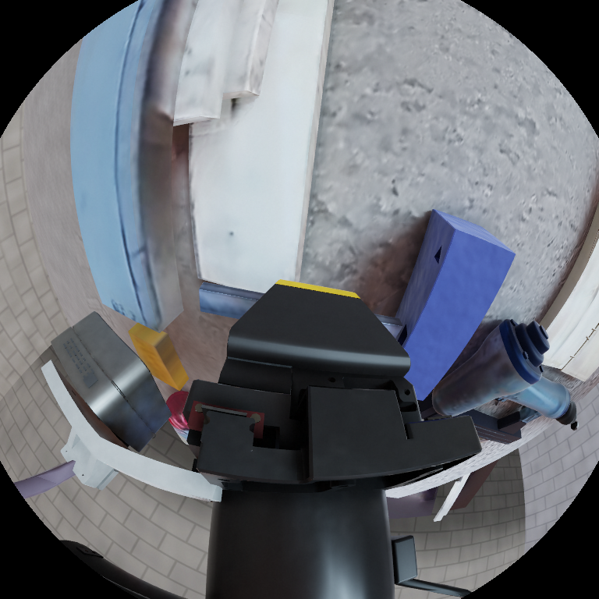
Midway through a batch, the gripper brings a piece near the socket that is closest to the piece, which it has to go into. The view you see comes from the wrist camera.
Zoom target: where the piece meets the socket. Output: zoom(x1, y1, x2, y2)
zoom(360, 270, 460, 370)
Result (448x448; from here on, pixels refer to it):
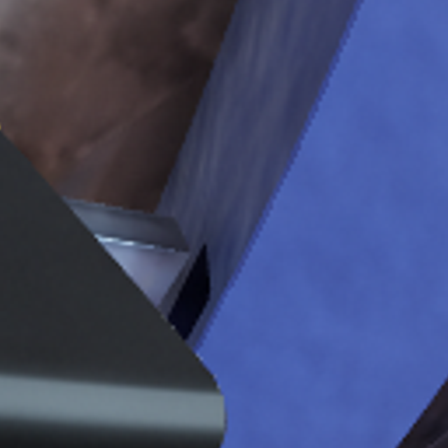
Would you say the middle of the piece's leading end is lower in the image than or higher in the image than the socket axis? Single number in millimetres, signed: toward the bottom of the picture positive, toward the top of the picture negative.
-5.2
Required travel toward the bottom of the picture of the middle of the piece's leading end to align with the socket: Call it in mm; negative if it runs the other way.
5.2
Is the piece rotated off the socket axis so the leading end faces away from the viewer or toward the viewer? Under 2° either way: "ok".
away
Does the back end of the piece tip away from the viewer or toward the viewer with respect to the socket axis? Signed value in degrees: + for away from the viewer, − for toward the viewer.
-17
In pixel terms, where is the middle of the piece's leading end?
[159, 277]
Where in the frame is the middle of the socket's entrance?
[181, 320]
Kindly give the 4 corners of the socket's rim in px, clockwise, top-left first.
[205, 238], [211, 294], [155, 398], [155, 342]
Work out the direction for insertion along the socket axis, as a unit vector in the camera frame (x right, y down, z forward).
[0.95, 0.24, -0.18]
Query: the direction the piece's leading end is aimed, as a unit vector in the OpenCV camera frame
[0.98, 0.18, 0.11]
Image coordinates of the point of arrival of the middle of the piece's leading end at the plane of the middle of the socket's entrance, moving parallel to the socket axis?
[183, 283]
